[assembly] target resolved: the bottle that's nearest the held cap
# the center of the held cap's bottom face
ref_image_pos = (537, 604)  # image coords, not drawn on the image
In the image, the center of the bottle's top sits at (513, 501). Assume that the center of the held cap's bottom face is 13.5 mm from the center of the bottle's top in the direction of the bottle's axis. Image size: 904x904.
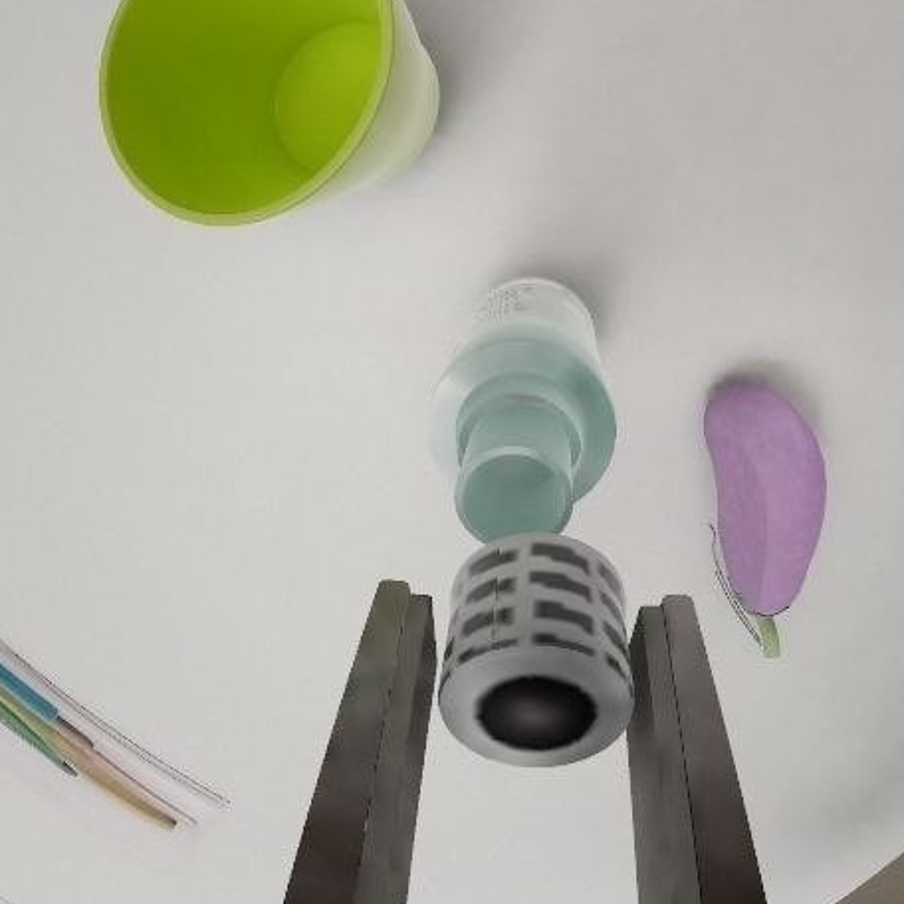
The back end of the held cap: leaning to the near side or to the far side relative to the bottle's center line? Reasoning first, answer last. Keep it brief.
If it were straight, the held cap would be seen about 37° from end-on
It's seen about 39° from end-on
Its back end leans 39 - 37 = 2° to the far side, so its leading end points to the near side
Answer: Far side
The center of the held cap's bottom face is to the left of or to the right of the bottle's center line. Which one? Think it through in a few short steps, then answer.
Leading end at (537, 604), bottle at (513, 501)
Gap along the axis ≈ 13.5 mm
Pushed straight on, it lands at (538, 558)
Its miss has a component of 28.4 px right
Scale that way ≈ 5.88 px/mm
Offset = 28.4 / 5.88 = 4.8 mm
Answer: Right
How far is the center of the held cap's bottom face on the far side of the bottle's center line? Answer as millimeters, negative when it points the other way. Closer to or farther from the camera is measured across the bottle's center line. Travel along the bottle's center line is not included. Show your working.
Leading end at (537, 604), bottle at (513, 501)
Gap along the axis ≈ 13.5 mm
Pushed straight on, it lands at (538, 558)
Its miss has a component of 55.4 px to the far side
Scale that way ≈ 5.02 px/mm
Offset = 55.4 / 5.02 = 11.0 mm
Answer: 11.0
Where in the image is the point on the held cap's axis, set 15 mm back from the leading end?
(536, 671)
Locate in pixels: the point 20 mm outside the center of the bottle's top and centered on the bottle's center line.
(506, 568)
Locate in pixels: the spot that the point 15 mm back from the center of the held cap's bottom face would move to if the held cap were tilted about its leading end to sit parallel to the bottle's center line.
(536, 668)
